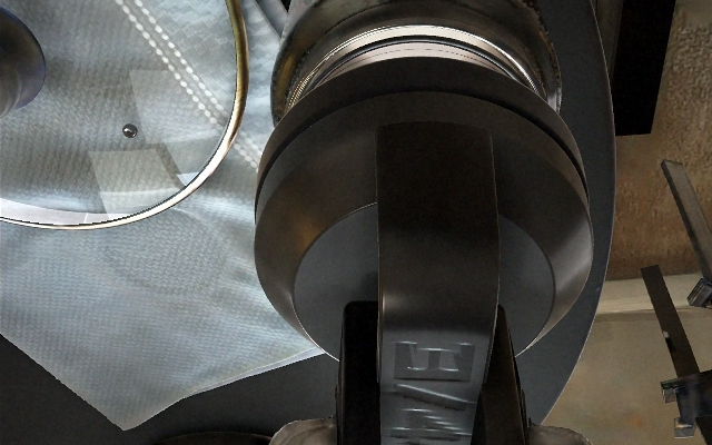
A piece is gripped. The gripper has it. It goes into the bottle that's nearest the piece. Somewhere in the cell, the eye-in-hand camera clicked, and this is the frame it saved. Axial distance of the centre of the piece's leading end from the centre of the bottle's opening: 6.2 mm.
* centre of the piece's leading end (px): [415, 148]
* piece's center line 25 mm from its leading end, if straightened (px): [417, 206]
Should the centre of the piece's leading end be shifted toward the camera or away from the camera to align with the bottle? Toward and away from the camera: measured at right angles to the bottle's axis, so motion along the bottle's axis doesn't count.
away
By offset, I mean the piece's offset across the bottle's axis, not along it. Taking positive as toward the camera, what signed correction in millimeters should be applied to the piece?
-3.2 mm
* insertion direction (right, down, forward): [0.05, -0.64, 0.77]
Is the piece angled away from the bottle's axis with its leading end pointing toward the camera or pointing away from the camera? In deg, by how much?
toward, 1°
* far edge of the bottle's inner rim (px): [417, 239]
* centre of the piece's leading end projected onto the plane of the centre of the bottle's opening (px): [415, 135]
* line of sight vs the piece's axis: 36°
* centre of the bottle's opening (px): [415, 144]
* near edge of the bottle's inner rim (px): [411, 26]
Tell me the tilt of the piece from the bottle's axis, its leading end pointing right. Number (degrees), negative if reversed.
0
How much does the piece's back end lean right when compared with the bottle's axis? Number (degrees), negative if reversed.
0
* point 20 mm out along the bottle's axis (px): [416, 188]
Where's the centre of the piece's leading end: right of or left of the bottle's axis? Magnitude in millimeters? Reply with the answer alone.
right, 0.1 mm
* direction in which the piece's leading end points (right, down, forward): [0.04, -0.66, 0.75]
